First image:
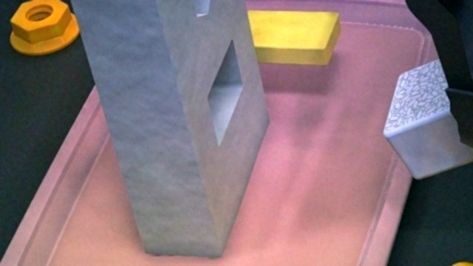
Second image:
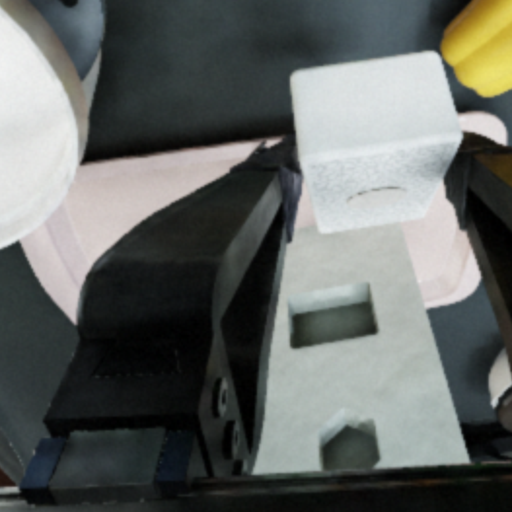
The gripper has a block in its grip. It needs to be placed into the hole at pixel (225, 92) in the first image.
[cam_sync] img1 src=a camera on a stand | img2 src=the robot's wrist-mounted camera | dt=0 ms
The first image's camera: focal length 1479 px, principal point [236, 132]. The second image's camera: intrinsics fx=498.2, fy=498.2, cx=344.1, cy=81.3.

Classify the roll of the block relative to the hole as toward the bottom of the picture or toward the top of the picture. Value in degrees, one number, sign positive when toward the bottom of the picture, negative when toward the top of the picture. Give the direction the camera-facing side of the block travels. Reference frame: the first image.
-1.0

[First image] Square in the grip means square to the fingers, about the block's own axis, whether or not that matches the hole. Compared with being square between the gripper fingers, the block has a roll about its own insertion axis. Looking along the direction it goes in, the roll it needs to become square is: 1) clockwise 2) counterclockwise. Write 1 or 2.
1

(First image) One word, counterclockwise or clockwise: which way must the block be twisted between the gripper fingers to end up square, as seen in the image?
clockwise

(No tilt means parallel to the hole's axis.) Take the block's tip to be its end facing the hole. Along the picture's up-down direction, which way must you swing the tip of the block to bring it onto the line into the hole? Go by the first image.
Upward

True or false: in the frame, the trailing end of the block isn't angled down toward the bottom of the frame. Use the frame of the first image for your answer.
True

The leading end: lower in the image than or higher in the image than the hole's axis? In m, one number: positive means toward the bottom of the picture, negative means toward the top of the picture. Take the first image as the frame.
0.012

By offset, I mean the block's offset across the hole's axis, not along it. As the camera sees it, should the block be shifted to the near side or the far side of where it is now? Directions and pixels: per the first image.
the far side

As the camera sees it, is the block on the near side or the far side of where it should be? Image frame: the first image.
the near side

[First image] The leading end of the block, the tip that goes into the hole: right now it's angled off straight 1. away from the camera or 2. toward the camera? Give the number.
1

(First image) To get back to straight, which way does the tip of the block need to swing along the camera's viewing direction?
Toward the camera

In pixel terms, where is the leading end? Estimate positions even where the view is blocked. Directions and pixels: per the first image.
[405, 128]

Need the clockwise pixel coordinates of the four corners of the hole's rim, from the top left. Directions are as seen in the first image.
[232, 37], [243, 87], [218, 147], [207, 97]

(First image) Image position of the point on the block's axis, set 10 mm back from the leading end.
[429, 119]

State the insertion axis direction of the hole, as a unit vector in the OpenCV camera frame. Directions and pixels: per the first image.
[-0.95, -0.03, 0.30]

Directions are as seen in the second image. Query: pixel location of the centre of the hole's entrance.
[331, 313]

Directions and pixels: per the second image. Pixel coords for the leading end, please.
[367, 193]

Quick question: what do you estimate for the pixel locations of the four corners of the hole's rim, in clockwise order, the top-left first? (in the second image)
[287, 295], [368, 281], [379, 333], [290, 350]

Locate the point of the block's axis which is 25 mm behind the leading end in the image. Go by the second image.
[368, 169]

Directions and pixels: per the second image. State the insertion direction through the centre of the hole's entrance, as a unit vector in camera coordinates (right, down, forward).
[0.07, 0.81, 0.59]

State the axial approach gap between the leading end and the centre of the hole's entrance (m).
0.073

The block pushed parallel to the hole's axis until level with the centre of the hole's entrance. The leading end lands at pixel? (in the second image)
[374, 306]

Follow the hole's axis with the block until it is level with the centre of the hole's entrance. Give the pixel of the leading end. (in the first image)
[212, 123]

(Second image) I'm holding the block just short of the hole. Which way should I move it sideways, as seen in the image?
Left.

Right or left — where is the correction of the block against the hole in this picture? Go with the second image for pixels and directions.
Left
